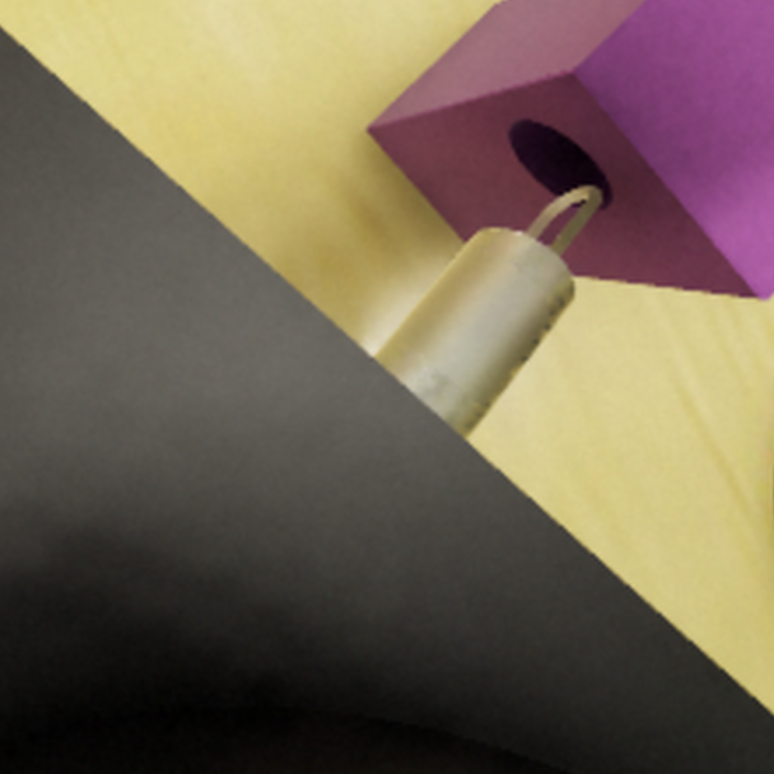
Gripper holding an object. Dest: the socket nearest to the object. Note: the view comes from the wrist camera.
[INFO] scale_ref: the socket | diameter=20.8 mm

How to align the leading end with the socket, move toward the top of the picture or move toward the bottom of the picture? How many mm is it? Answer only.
5.7 mm up

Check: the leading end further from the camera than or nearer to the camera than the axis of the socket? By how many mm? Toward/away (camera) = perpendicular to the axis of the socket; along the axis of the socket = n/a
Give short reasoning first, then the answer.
Leading end at (585,189), socket at (558,166)
Gap along the axis ≈ 1.6 mm
Pushed straight in, it lands at (592,182)
Its miss has a component of 10.0 px nearer to the camera
Scale that way ≈ 2.66 px/mm
Offset = 10.0 / 2.66 = 3.8 mm
Answer: 3.8 mm nearer

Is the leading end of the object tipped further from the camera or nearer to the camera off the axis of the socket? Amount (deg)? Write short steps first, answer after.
If it were straight, the object would be seen about 66° from end-on
It's seen about 53° from end-on
Its rear end leans 66 - 53 = 13° nearer to the camera, so its leading end points further from the camera
Answer: 13° further
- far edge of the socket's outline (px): (541,184)
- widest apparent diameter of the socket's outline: 127 px
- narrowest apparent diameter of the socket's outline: 53 px
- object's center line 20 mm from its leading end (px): (518,274)
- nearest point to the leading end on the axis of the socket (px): (551,172)
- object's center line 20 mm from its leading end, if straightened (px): (497,273)
